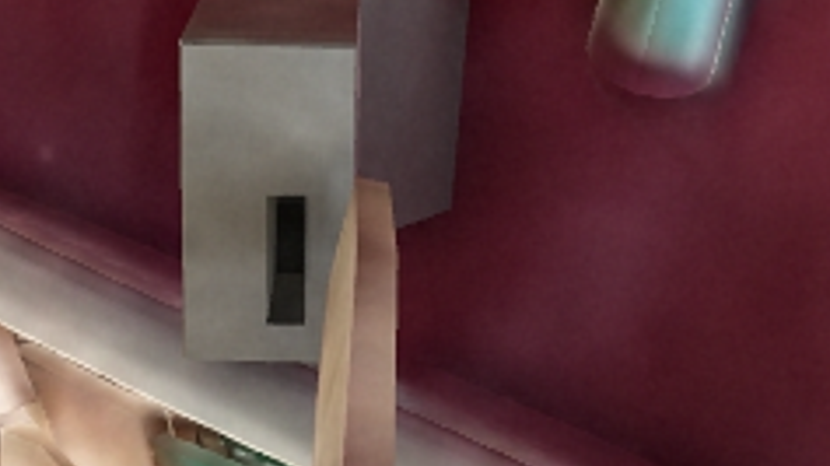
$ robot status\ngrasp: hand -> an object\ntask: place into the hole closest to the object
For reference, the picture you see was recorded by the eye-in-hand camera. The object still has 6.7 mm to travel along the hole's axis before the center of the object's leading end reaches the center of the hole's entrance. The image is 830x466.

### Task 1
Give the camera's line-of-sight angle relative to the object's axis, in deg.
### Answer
21.0
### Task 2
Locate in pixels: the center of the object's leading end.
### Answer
(358, 232)
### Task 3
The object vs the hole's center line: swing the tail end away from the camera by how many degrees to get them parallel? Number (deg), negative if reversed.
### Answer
-0.8
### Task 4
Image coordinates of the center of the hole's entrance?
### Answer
(286, 260)
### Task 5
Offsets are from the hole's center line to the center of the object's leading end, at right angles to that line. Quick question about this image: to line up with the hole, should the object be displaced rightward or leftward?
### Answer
It should be displaced leftward.
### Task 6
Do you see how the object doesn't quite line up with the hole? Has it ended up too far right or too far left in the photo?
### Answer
It's ended up too far right.
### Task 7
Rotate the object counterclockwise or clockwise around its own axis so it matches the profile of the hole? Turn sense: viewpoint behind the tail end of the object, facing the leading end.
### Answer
counterclockwise
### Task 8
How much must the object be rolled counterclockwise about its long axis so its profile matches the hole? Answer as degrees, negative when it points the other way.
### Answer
+12.6
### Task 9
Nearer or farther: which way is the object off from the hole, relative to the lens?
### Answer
Nearer
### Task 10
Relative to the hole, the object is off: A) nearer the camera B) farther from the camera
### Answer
A
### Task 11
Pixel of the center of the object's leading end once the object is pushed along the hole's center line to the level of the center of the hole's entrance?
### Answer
(359, 211)
